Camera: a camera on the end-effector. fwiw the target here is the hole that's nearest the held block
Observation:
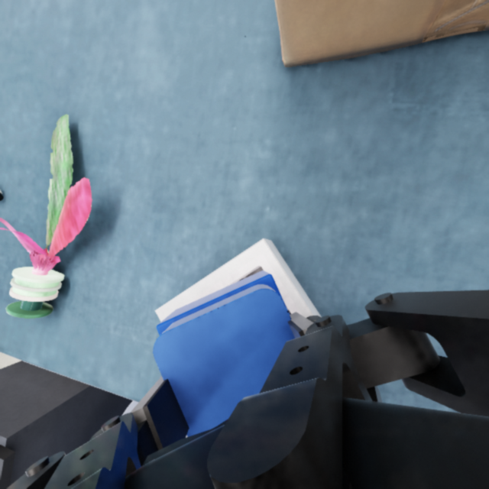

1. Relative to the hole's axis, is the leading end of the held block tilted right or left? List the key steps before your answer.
Leading end at [239, 335]
50 mm back along its center line: [239, 368]
If it were straight, that would be at [211, 371]
The difference has a component of 27.0 px right
At about 2.12 px/mm, that's 27.0 / 2.12 = 12.7 mm
Its back end leans asin(12.7 / 50) = 15° that way, so its leading end points left
=> left
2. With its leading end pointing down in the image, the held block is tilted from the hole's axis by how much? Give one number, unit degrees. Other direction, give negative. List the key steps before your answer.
Leading end at [239, 335]
50 mm back along its center line: [239, 368]
If it were straight, that would be at [211, 371]
The difference has a component of 4.1 px up in the image
At about 2.22 px/mm, that's 4.1 / 2.22 = 1.8 mm
Its back end leans asin(1.8 / 50) = 2° that way, so its leading end points down in the image
=> 2
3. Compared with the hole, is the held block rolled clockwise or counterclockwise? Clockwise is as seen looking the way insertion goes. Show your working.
Across its leading end, its midline runs from [193, 356] to [284, 314]
Matched to the hole, that would run from [197, 363] to [280, 308]
So it's rolled about 9° clockwise
=> clockwise
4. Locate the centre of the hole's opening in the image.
[246, 329]
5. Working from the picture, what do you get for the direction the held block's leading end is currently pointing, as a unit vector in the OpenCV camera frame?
[-0.02, 0.06, 1.00]
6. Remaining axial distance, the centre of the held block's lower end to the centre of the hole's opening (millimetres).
14.5 mm
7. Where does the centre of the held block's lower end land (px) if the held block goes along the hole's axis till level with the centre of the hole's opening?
[244, 328]
